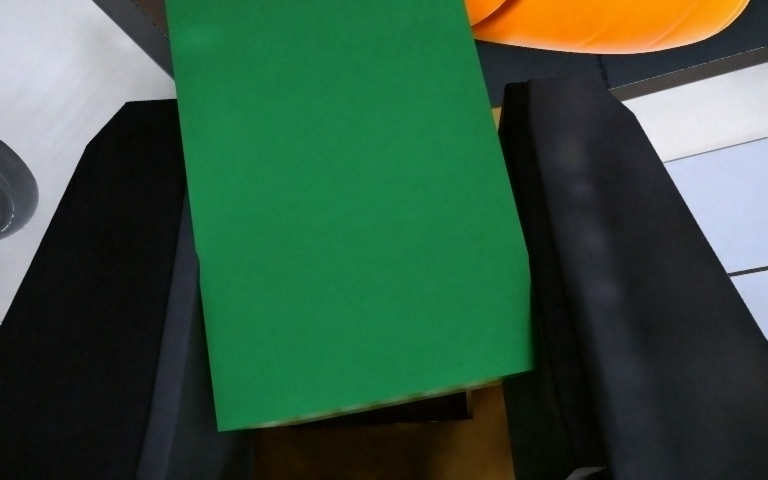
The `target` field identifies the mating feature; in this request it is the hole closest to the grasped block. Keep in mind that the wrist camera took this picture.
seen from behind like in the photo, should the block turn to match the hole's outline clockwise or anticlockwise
clockwise

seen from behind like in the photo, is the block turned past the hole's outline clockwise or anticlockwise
anticlockwise

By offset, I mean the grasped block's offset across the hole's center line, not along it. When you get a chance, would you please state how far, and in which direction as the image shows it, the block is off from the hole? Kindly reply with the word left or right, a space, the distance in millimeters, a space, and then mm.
right 1.8 mm

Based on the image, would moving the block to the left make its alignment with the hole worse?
No

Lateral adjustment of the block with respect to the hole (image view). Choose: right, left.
Left
